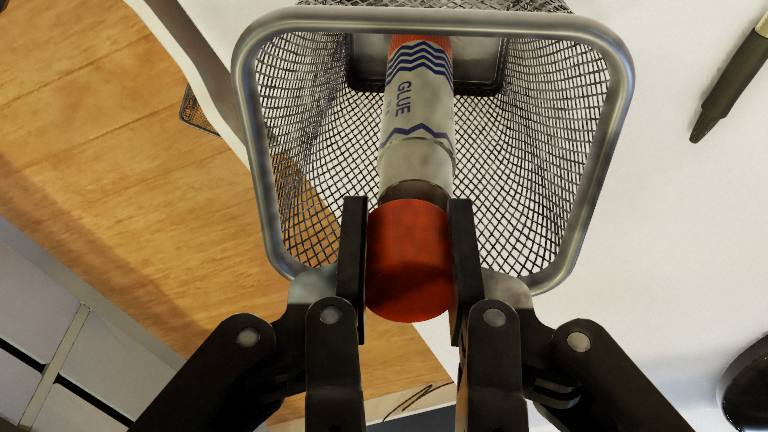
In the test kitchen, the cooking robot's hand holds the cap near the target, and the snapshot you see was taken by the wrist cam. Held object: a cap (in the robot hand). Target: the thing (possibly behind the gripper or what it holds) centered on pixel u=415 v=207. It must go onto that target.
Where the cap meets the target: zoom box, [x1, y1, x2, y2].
[300, 100, 520, 320]
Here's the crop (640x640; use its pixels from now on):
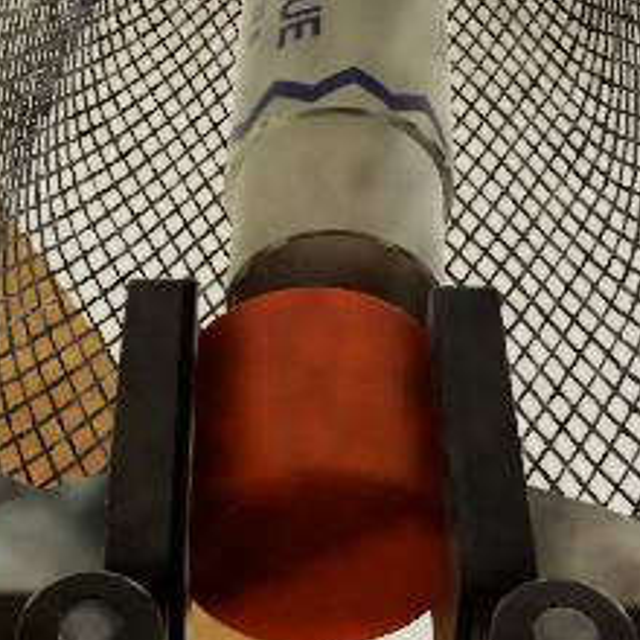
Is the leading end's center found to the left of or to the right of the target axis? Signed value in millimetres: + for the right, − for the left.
-2
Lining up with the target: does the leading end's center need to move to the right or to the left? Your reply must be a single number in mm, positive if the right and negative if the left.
2
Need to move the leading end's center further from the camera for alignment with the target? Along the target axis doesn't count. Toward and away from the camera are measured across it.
No
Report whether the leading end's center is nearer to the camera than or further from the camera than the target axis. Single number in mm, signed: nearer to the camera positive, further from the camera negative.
-1
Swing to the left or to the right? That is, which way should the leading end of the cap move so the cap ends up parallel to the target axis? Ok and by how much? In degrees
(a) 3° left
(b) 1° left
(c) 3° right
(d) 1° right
c
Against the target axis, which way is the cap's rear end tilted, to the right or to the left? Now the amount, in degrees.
Right, 3°
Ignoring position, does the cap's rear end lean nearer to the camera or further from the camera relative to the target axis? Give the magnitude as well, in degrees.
0°
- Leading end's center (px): (312, 381)
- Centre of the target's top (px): (334, 313)
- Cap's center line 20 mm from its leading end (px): (316, 533)
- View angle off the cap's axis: 46°
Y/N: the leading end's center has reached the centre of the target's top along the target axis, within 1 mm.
No
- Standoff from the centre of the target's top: 9 mm
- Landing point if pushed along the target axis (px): (315, 318)
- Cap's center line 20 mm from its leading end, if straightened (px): (304, 532)
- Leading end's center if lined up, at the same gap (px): (332, 376)
